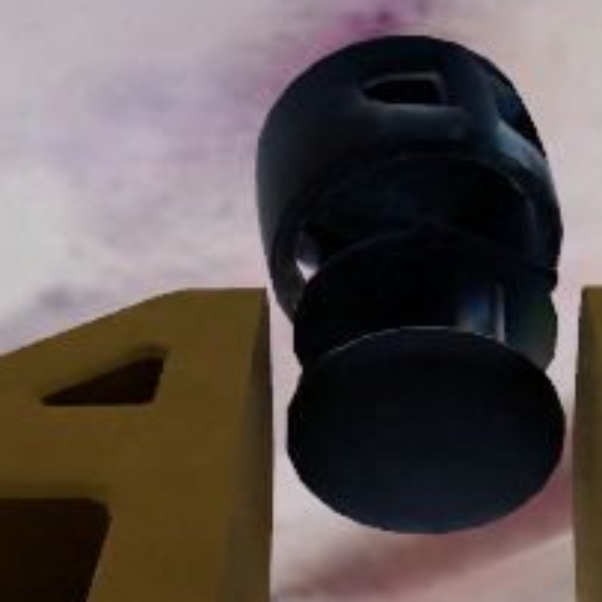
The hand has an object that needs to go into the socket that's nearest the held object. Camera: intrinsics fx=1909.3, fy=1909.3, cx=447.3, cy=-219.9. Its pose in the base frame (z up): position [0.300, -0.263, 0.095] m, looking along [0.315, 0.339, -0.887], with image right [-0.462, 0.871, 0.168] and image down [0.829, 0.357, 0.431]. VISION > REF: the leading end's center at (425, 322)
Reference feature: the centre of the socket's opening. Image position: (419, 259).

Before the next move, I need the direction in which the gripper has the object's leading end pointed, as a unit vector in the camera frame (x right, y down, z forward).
[-0.01, -0.52, 0.85]
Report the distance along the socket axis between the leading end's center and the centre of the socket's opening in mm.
8 mm
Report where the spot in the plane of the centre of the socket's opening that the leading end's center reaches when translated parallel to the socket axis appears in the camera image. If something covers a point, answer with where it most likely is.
(402, 223)
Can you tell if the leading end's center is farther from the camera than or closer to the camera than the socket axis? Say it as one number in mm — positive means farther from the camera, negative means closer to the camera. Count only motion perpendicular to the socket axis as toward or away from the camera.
-3
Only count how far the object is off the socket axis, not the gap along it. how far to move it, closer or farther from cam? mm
farther, 3 mm
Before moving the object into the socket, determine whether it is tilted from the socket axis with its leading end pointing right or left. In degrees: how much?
10° right
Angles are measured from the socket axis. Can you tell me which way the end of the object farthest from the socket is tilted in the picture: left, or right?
Left
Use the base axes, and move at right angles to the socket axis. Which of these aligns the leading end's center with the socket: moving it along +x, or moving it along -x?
+x
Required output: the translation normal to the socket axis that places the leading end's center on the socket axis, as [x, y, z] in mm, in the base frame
[1.8, 2.0, 0.0]
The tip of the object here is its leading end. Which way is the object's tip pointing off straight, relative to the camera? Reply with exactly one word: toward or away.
toward
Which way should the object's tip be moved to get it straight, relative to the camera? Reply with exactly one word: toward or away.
away
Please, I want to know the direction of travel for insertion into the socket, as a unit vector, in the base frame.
[0.00, 0.00, -1.00]
